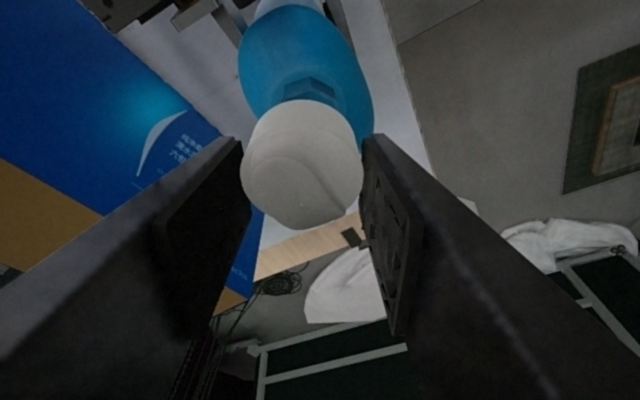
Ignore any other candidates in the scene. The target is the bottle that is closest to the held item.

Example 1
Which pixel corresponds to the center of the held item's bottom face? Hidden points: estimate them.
(303,150)

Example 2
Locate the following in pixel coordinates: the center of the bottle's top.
(308,123)

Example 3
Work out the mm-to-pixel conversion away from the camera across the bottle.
2.5

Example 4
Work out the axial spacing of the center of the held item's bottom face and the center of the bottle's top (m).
0.024

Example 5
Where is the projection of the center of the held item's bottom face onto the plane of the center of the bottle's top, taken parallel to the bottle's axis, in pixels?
(303,117)

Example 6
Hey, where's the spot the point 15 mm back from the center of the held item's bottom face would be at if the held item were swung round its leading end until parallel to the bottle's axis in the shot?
(304,179)

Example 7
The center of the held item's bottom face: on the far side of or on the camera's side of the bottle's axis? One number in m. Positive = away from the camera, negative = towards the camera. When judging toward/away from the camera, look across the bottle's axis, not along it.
-0.002

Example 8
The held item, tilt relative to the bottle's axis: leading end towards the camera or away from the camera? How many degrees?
2.1 deg towards

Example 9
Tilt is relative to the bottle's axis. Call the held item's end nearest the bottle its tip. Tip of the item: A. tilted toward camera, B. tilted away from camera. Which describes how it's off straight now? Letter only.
A

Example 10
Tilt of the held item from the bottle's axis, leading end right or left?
right

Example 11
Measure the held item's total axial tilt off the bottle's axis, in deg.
3.0
